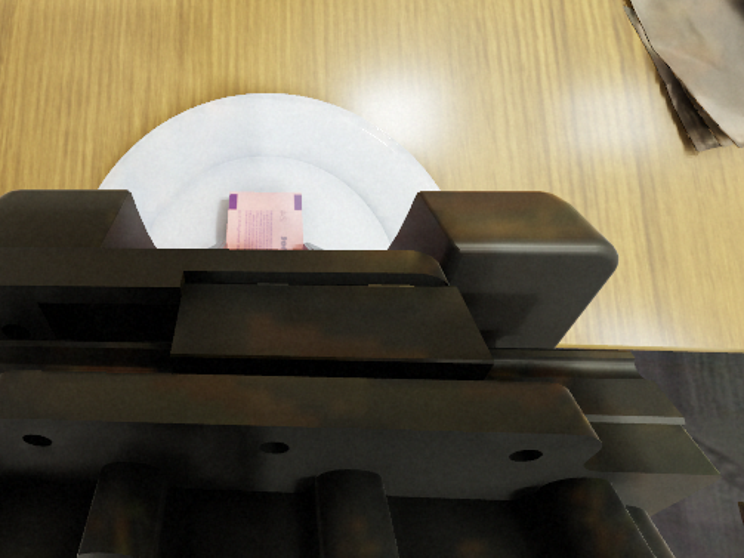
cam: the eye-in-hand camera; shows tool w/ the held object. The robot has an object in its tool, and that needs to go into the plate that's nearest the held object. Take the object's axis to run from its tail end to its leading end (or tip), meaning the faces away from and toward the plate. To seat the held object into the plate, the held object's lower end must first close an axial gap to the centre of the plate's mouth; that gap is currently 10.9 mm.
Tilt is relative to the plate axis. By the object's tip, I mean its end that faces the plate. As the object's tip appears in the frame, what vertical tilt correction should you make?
Tip tilted up
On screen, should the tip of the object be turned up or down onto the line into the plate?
up
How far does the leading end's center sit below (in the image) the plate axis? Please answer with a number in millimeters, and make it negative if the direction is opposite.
-15.4
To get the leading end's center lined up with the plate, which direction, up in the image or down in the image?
down
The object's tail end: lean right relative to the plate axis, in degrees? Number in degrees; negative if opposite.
0
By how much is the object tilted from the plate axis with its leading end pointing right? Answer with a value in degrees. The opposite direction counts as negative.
0
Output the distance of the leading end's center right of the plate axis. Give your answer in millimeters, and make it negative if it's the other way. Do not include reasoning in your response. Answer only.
-0.9
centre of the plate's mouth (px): (267, 293)
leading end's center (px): (265, 262)
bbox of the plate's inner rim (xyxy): [84, 111, 454, 504]
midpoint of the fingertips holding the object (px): (263, 250)
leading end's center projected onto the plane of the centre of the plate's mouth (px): (264, 258)
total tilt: 8 degrees
